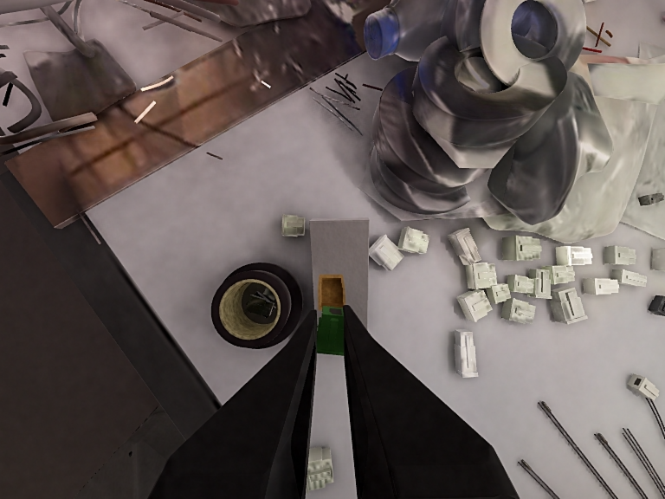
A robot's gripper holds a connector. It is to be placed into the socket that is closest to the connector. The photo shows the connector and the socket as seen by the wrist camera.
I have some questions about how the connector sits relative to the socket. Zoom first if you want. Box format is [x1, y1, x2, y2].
[270, 250, 380, 360]
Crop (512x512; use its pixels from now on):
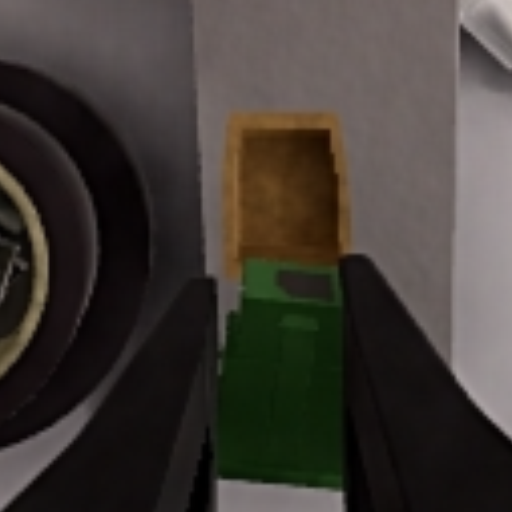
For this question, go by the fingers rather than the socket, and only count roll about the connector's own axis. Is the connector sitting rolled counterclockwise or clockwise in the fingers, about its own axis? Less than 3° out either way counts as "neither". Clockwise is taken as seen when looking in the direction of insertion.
clockwise
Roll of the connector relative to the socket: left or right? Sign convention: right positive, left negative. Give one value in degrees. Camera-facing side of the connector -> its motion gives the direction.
9
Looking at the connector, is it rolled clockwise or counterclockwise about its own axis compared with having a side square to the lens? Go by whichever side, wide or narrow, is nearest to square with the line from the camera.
clockwise
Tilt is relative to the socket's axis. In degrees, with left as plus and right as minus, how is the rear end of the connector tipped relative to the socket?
-5°
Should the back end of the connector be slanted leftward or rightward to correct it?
It should be slanted leftward.
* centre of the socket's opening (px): (285, 198)
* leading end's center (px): (287, 344)
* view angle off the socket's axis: 27°
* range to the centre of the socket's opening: 15.3 cm
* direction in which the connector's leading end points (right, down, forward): [-0.01, -0.28, 0.96]
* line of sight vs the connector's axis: 35°
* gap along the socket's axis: 35.9 mm
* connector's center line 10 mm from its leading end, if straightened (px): (280, 402)
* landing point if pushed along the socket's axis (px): (307, 198)
